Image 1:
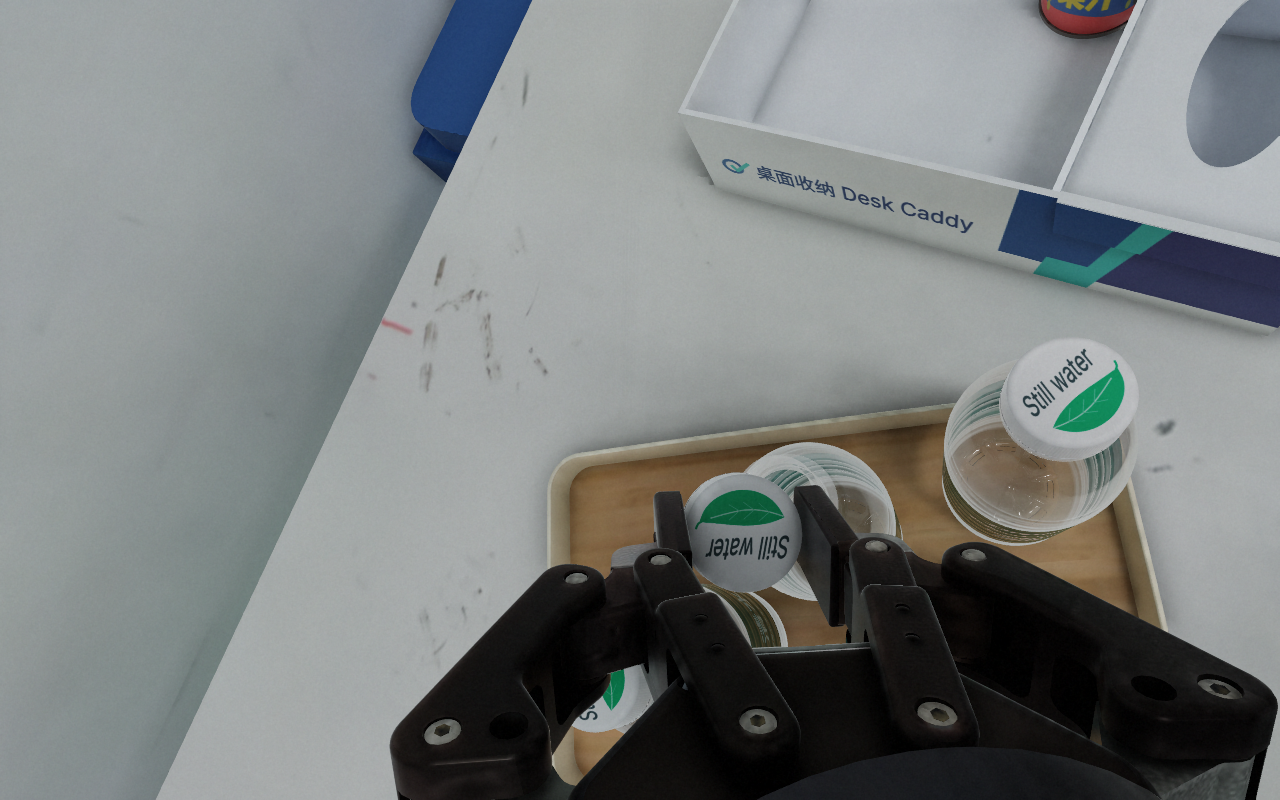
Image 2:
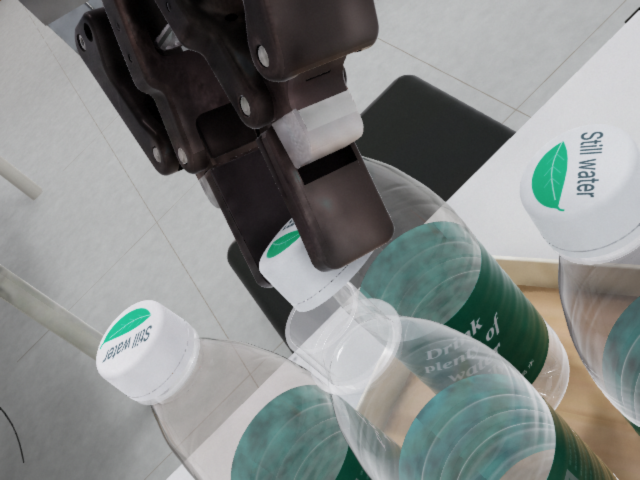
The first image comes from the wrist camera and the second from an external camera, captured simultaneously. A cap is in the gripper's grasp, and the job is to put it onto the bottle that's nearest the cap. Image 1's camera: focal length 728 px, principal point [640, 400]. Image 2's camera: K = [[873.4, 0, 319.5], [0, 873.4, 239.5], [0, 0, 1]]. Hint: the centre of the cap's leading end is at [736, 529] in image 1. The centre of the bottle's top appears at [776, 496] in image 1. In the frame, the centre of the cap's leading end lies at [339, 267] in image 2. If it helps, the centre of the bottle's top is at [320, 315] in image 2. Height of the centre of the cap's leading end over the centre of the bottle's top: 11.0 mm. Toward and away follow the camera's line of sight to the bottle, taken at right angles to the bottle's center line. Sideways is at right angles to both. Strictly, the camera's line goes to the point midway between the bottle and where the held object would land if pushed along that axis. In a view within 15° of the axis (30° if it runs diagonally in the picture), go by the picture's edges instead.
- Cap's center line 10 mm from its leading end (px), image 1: [741, 531]
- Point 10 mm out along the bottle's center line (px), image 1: [769, 491]
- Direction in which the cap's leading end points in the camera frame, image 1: [0.00, 0.12, 0.99]
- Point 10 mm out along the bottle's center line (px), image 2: [299, 296]
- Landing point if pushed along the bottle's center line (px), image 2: [361, 288]
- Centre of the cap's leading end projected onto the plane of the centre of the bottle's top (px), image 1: [745, 532]
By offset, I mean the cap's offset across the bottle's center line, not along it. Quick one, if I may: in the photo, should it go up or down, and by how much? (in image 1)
Up, 10.5 mm
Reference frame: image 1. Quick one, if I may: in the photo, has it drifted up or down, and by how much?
Down, 10.5 mm
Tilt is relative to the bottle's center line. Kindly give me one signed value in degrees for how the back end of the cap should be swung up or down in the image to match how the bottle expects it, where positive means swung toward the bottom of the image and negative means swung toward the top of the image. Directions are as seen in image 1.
-8.5°
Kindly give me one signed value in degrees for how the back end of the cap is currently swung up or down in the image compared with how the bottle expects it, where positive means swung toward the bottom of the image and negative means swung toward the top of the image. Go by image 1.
+8.5°
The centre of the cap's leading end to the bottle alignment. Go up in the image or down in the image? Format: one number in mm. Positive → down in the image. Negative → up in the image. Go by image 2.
13.4
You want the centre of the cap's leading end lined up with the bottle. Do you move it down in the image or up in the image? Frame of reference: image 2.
Down
